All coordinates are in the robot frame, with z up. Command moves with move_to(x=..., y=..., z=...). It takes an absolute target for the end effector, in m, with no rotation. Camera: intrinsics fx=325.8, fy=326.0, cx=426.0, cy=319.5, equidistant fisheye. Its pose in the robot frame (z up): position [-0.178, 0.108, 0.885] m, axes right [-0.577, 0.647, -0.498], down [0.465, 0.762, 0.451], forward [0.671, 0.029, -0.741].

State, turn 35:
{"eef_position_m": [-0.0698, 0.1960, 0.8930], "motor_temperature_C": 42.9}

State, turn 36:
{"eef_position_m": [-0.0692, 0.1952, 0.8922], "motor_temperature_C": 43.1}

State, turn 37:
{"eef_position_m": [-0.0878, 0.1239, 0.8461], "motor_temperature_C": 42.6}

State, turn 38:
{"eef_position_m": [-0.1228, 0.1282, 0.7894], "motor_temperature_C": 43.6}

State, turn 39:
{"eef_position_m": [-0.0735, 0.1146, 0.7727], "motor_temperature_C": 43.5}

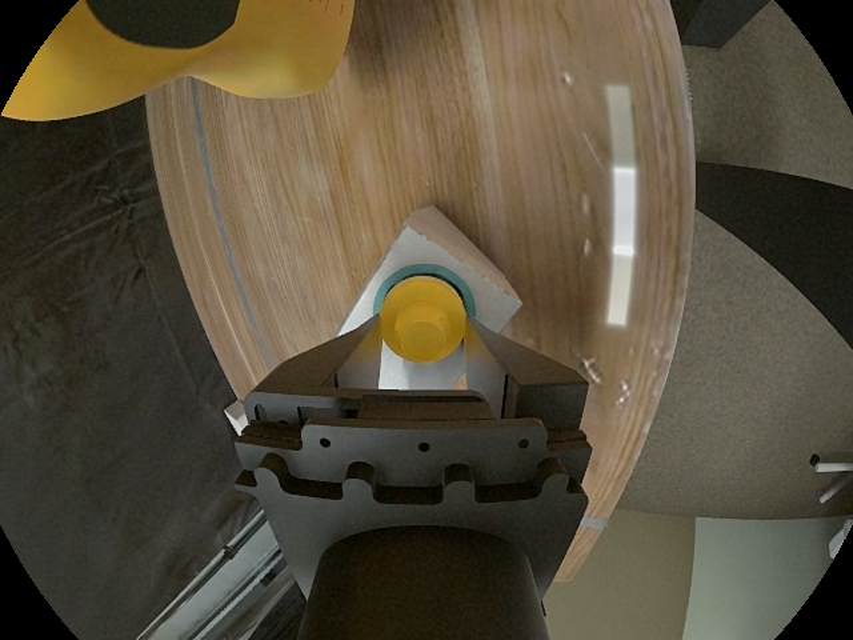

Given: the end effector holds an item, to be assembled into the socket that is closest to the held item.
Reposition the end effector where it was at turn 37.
move_to(x=-0.0878, y=0.1239, z=0.8461)

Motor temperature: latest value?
43.5 C

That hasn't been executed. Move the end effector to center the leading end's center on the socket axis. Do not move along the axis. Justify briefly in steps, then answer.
Now at [-0.0735, 0.1146, 0.7727]
Move by [-0.0007, 0.0002, -0.0004]
x: -0.0735 - 0.0007 = -0.0742
y: 0.1146 + 0.0002 = 0.1148
z: 0.7727 - 0.0004 = 0.7723
=> move_to(x=-0.0742, y=0.1148, z=0.7723)
